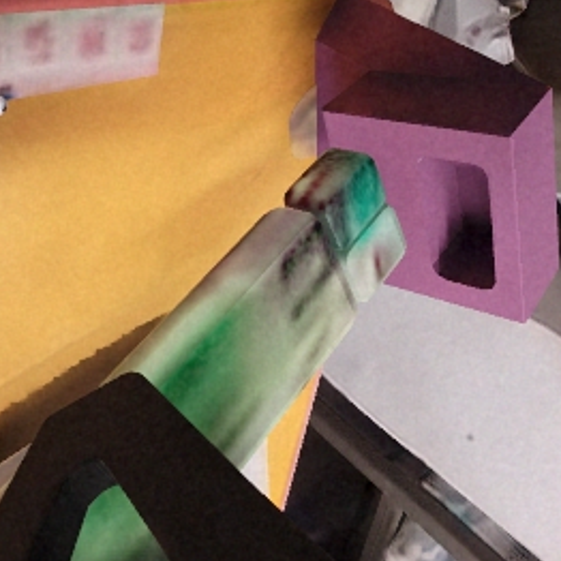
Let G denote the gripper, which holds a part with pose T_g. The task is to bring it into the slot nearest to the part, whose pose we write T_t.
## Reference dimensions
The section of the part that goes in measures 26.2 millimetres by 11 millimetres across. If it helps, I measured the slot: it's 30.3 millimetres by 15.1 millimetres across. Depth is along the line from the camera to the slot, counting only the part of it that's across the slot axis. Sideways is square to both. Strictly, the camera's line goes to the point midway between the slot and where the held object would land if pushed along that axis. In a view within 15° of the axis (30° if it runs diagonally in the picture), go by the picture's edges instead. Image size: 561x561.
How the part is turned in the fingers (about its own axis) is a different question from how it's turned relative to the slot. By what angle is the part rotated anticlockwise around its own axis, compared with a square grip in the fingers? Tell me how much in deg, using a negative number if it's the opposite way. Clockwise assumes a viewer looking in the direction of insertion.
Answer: -2.7

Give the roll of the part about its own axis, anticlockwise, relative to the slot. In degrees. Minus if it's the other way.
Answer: +3.4

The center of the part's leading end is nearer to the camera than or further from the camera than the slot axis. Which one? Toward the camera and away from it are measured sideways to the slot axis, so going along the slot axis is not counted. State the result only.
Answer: nearer

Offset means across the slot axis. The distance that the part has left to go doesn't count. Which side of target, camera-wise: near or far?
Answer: Near.

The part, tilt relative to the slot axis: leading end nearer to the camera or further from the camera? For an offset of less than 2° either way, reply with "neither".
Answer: nearer

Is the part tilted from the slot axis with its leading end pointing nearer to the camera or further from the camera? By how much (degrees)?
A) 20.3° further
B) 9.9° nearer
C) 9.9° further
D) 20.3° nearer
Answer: B
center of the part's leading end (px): (374, 196)
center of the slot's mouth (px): (457, 225)
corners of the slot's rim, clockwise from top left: (415, 154), (487, 166), (498, 294), (432, 276)
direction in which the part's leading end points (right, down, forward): [0.58, -0.61, 0.54]
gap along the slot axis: 10.5 mm
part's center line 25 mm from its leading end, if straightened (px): (298, 273)
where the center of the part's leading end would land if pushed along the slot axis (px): (401, 169)
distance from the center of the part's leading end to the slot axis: 15.8 mm
